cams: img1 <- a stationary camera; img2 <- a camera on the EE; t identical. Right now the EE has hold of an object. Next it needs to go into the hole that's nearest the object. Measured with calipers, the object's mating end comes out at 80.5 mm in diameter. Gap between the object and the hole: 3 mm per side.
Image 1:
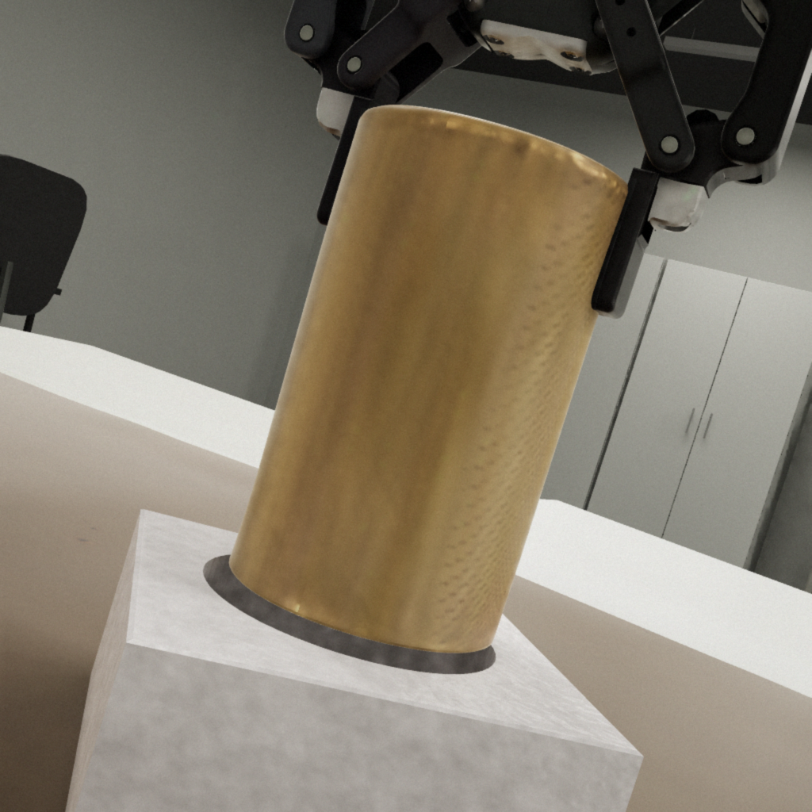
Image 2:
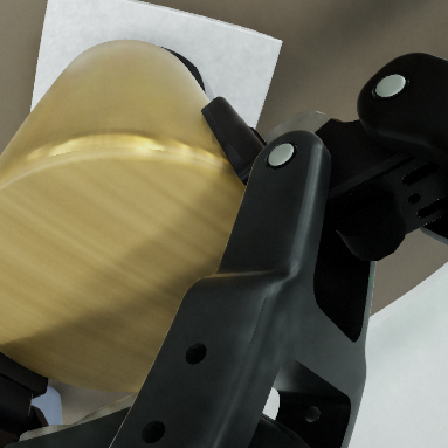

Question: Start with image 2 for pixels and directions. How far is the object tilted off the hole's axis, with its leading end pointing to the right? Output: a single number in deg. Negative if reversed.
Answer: -1
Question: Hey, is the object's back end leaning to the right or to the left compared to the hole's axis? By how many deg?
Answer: Right, 1°
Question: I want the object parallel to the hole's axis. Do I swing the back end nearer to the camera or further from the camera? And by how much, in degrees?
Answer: 0°
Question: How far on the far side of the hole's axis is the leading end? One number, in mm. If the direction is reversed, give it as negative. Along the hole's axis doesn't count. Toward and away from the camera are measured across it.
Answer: -5.3
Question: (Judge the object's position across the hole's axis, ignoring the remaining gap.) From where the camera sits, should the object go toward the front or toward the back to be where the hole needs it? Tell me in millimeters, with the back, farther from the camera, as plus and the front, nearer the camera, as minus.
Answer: +5.3 mm
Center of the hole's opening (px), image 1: (350, 608)
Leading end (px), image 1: (360, 598)
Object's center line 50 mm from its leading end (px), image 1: (412, 434)
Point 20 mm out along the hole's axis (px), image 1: (371, 541)
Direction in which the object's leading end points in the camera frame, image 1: [-0.30, 0.95, 0.07]
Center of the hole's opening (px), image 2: (138, 122)
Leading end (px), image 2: (126, 113)
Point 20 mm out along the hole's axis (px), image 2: (138, 136)
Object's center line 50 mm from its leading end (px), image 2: (125, 154)
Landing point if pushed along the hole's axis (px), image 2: (126, 112)
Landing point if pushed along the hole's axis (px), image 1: (359, 603)
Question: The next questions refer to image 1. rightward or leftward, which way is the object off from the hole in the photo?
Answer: rightward
